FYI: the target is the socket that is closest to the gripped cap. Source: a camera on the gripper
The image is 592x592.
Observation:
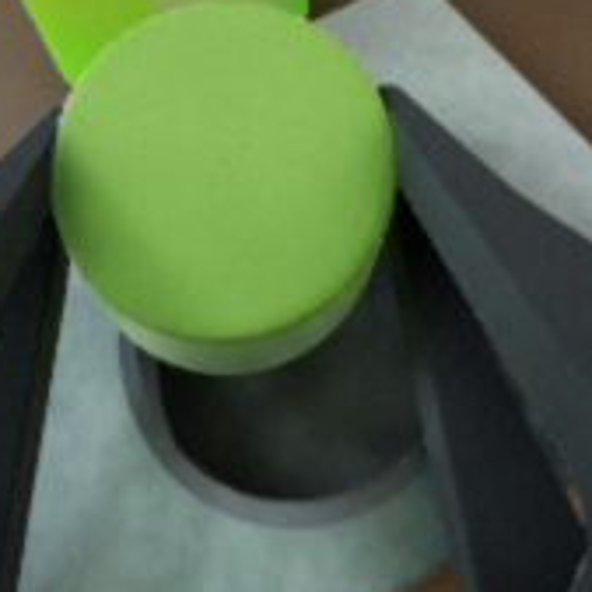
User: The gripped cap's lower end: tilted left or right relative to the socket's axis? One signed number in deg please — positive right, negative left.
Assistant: -6
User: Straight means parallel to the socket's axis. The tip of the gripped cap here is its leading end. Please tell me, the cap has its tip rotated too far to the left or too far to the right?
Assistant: Too far to the left.
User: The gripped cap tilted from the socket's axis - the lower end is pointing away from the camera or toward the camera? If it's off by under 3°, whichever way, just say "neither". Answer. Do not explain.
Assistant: away
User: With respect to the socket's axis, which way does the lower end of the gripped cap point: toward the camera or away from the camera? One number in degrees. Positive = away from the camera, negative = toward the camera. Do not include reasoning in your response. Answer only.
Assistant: 13
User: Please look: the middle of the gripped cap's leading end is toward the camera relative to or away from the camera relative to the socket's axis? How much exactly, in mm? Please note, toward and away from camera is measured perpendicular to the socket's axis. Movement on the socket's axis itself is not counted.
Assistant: away, 13.8 mm
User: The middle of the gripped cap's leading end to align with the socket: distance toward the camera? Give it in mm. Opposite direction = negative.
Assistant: 13.8
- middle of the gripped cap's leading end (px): (228, 199)
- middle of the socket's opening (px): (288, 298)
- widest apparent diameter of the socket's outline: 347 px
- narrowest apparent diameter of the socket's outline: 320 px
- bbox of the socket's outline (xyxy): [134, 155, 455, 500]
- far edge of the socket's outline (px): (236, 168)
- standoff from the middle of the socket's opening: 9.2 mm
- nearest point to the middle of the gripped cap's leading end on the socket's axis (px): (278, 269)
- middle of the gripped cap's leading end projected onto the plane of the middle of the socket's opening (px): (240, 228)
